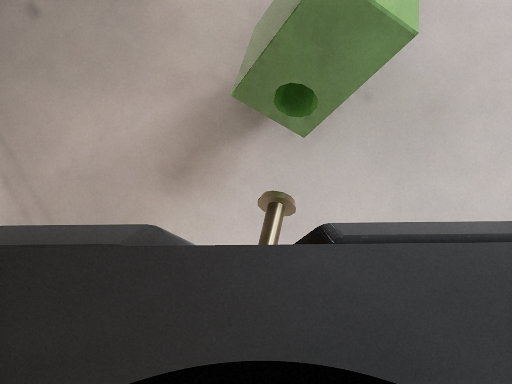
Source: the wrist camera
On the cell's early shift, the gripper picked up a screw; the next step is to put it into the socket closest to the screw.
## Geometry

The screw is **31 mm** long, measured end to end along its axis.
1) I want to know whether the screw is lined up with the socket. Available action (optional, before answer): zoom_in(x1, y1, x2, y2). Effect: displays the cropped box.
zoom_in(80, 20, 370, 310)
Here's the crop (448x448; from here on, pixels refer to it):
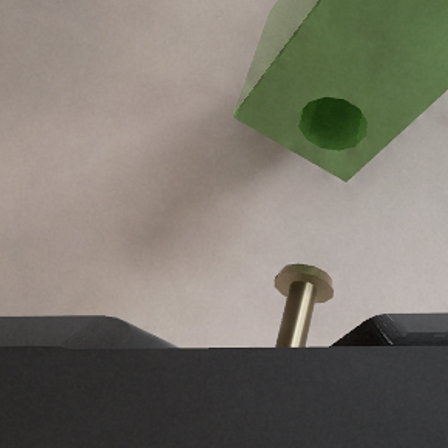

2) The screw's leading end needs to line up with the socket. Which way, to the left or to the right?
Left

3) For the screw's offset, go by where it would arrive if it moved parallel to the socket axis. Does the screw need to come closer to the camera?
Yes.

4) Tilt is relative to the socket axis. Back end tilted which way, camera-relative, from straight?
Away from the camera.

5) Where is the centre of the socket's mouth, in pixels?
(332, 124)

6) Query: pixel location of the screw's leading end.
(307, 273)

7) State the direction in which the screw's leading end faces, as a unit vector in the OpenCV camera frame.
[0.22, -0.84, 0.50]

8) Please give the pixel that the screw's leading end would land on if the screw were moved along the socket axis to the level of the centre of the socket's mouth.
(335, 144)

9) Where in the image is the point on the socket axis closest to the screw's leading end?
(302, 255)
